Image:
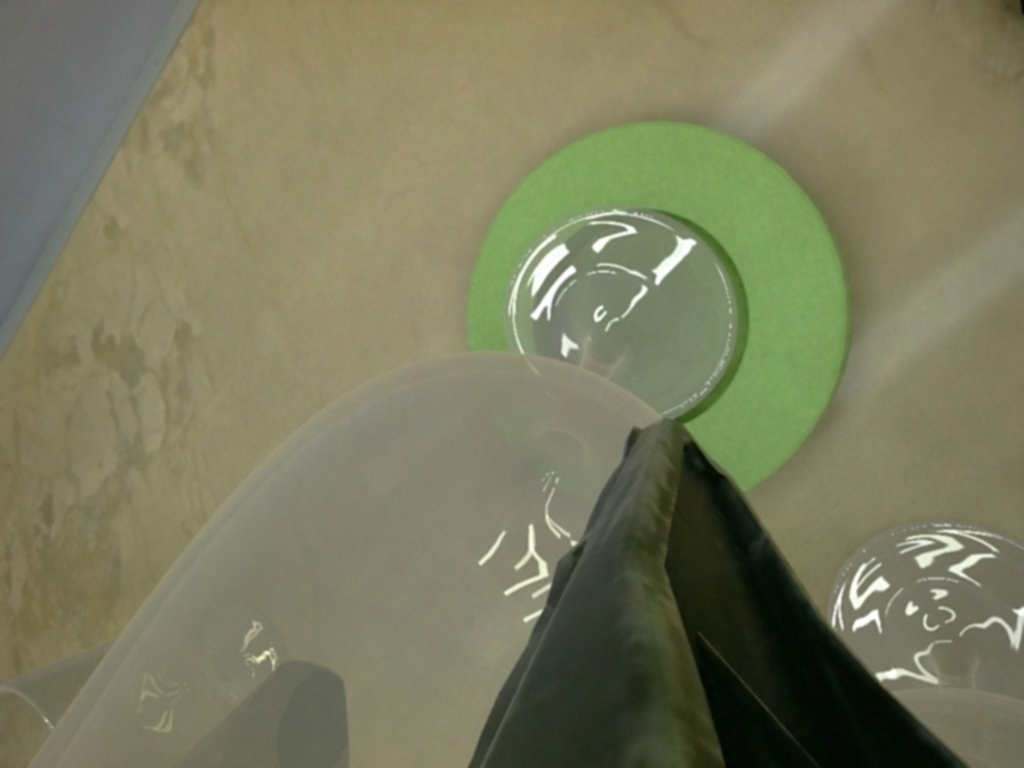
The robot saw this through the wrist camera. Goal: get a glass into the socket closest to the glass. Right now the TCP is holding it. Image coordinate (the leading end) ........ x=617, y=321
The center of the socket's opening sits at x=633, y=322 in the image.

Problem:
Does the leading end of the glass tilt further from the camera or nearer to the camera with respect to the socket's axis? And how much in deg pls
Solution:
11 degrees further
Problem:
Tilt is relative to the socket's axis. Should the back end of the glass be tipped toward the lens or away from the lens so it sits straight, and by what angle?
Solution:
Away from the lens, 11°
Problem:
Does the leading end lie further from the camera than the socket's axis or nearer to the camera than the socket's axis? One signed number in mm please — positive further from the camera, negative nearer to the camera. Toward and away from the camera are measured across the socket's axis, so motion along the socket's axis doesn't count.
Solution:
-0.3
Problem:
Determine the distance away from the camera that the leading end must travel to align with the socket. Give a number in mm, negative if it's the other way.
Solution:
0.3
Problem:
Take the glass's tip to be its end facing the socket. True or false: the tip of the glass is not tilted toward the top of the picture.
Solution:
False
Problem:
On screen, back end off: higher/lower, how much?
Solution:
Lower, 18°
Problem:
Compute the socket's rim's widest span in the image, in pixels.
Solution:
226
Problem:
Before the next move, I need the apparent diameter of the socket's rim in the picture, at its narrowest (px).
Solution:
215
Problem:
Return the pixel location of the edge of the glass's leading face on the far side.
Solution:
x=508, y=330
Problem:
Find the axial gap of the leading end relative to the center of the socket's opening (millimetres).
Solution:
16.4
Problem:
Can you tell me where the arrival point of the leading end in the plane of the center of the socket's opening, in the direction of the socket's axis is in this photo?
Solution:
x=634, y=320
